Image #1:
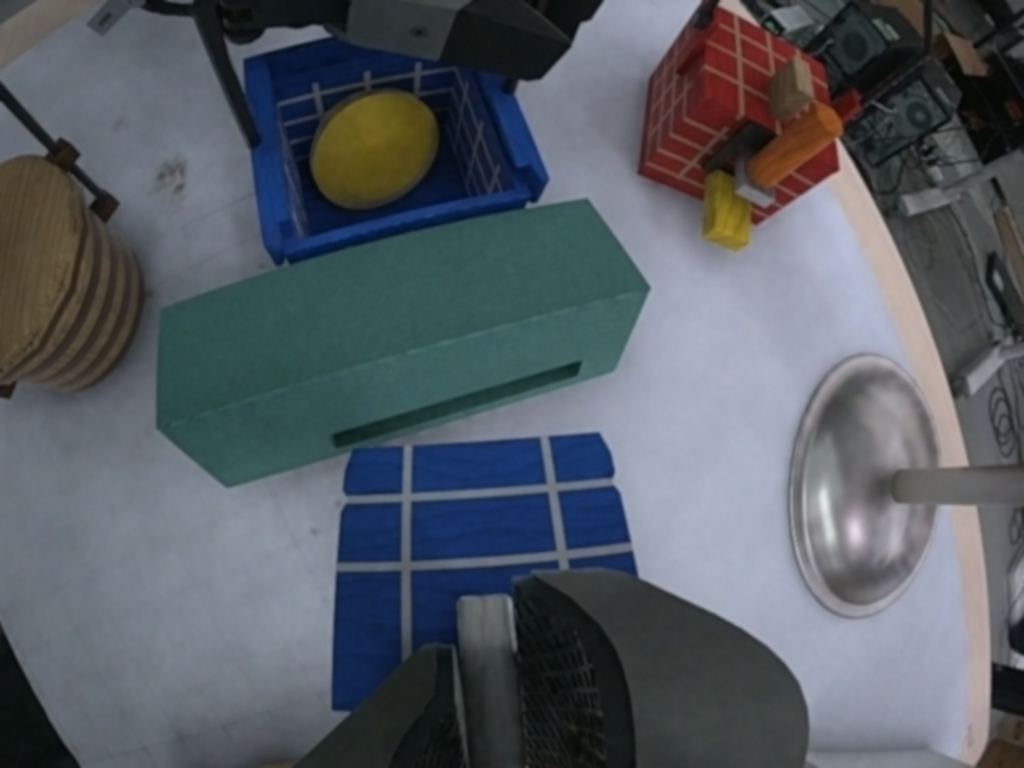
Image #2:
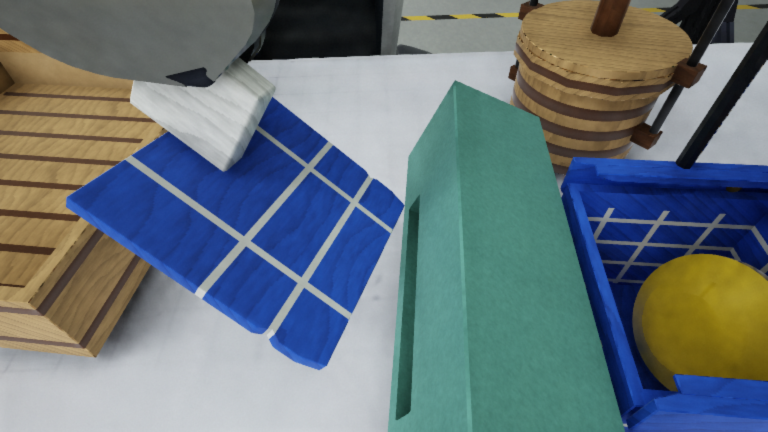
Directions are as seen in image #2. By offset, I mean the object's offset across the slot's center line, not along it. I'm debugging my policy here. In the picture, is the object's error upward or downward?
Upward

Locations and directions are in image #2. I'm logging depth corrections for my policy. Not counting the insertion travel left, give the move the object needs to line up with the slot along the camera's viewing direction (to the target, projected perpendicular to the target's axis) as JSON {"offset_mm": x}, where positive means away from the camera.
{"offset_mm": 1.7}

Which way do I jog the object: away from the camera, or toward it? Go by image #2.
away

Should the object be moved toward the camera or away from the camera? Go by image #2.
away from the camera

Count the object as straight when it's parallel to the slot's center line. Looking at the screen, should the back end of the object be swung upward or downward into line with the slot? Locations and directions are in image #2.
downward
